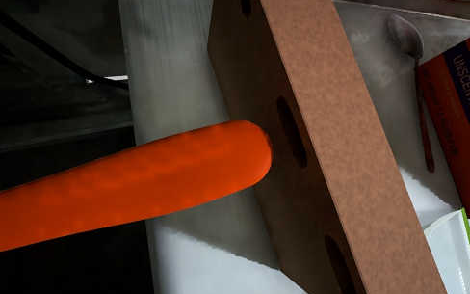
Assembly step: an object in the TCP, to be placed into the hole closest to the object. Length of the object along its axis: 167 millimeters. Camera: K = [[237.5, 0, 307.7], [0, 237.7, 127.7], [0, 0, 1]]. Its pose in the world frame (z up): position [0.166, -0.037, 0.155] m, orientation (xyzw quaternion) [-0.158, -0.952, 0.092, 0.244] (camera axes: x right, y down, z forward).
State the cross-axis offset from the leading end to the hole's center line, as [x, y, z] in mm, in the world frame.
[0.0, -1.2, 4.6]

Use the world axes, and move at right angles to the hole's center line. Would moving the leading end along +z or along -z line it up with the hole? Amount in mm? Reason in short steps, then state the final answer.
Move down in the image ≈ -1.7 mm, along [0.00, 0.99, -0.11]
Move farther from the camera ≈ -4.5 mm, along [0.00, -0.11, -0.99]
z: -1.7 × -0.11 + -4.5 × -0.99 = 4.6 mm
=> 4.6 mm +z

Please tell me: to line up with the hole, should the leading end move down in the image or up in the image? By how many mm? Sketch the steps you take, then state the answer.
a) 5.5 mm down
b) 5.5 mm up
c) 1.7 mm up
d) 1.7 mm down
Leading end at x=270, y=143, hole at x=291, y=132
Gap along the axis ≈ 6.9 mm
Pushed straight in, it lands at x=287, y=138
Its miss has a component of 4.8 px down in the image
Scale that way ≈ 2.84 px/mm
Offset = 4.8 / 2.84 = 1.7 mm
=> c

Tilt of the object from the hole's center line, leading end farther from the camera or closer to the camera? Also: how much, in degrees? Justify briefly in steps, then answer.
If it were straight, the object would be seen about 70° from end-on
It's seen about 77° from end-on
Its rear end leans 77 - 70 = 7° farther from the camera, so its leading end points closer to the camera
=> 7° closer

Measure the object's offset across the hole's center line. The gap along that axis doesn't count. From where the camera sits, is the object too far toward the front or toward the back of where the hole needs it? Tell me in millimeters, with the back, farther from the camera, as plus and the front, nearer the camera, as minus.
+4.5 mm

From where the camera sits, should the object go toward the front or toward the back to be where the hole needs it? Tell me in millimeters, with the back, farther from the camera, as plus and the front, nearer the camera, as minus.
-4.5 mm

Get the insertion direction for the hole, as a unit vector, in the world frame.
[-1.00, 0.00, 0.00]

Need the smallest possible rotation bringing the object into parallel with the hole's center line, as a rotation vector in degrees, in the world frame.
[0, -6, 1]

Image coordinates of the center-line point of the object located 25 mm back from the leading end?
x=193, y=167

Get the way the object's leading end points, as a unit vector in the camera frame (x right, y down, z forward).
[0.88, -0.27, 0.39]

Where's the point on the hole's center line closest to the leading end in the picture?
x=273, y=137
